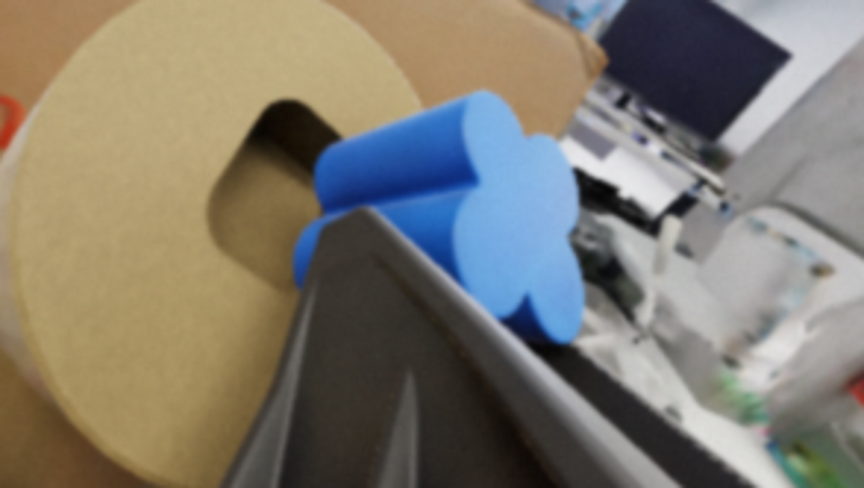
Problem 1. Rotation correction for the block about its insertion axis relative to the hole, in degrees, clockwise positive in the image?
+14

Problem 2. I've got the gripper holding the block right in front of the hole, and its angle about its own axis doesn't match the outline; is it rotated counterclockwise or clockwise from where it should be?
It's rotated 14° counterclockwise from where it should be.

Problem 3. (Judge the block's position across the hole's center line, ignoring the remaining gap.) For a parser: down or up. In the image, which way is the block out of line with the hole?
down

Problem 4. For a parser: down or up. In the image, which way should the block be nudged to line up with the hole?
up

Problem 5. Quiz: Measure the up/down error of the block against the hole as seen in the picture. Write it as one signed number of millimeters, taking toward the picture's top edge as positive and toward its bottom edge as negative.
-10 mm

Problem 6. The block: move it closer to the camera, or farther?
Closer

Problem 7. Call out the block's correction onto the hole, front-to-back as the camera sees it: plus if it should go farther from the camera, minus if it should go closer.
-13 mm

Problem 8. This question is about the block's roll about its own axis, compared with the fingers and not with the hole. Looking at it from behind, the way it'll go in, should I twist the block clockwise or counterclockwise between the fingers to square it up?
clockwise

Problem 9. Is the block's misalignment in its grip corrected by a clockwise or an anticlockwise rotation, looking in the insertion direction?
Clockwise
